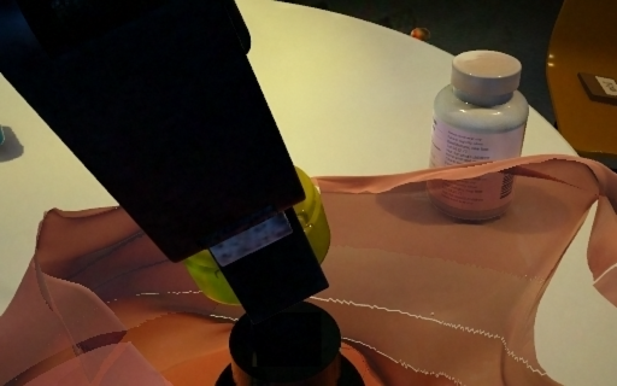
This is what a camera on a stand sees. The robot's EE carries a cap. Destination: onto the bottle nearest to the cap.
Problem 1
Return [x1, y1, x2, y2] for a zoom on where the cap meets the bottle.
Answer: [170, 126, 430, 386]
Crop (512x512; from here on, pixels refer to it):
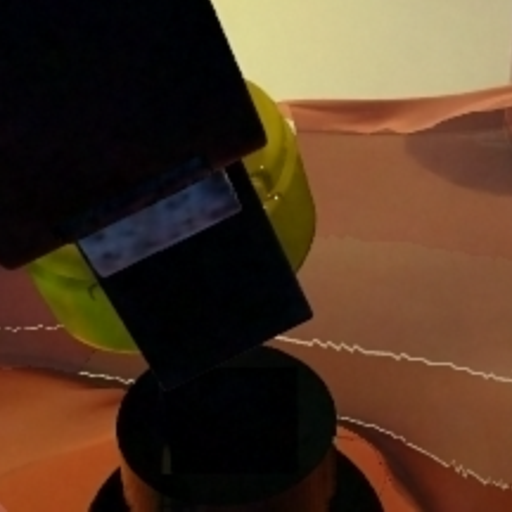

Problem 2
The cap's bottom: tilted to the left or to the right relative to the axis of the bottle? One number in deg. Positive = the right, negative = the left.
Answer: +15

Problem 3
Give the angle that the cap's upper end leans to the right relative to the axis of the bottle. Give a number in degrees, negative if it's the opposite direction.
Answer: -15

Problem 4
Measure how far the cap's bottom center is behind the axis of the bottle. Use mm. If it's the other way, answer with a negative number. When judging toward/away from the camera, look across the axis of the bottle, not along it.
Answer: +8

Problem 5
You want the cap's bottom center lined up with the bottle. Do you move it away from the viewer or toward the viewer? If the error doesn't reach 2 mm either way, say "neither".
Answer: Toward

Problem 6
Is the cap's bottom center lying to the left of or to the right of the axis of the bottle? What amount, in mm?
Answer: 5 mm left

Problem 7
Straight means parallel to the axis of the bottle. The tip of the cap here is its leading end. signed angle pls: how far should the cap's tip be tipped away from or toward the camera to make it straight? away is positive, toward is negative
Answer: -2°
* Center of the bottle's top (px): (226, 418)
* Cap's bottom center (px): (180, 245)
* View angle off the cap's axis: 51°
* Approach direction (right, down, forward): [0.03, 0.83, 0.56]
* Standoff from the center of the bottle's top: 27 mm
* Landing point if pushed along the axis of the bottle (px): (191, 380)
